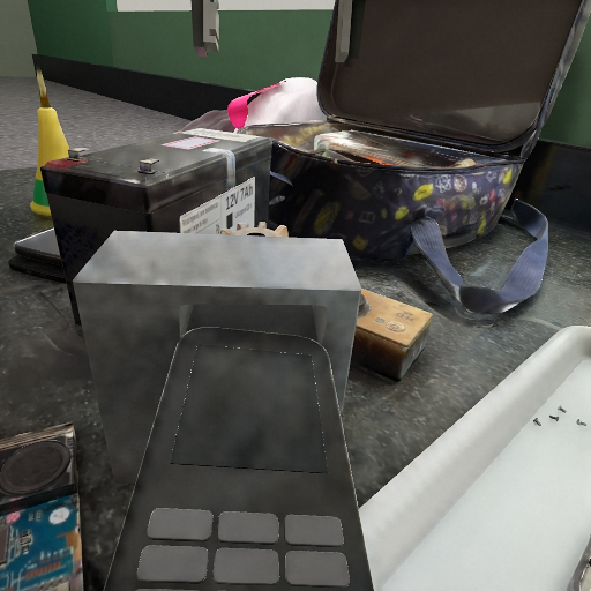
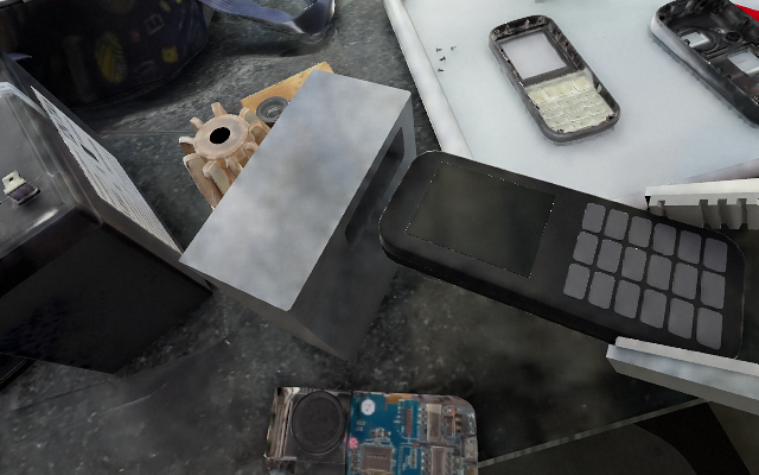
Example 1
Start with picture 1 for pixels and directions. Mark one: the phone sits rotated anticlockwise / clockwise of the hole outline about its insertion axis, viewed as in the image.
clockwise
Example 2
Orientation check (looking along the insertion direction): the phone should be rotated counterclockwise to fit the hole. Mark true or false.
True
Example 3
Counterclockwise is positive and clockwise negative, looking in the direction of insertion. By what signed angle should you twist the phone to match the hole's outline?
+7°
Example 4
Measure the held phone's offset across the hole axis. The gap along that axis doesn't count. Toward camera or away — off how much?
3.1 mm away from the camera.
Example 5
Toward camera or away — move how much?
3.1 mm toward the camera.
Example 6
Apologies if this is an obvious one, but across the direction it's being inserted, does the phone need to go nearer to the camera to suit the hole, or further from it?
nearer
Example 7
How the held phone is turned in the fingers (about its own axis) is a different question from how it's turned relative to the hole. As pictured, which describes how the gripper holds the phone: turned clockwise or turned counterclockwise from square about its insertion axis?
It's held turned clockwise from square.
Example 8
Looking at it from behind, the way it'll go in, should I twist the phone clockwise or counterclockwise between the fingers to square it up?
counterclockwise
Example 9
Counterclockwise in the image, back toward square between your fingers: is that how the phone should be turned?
Yes
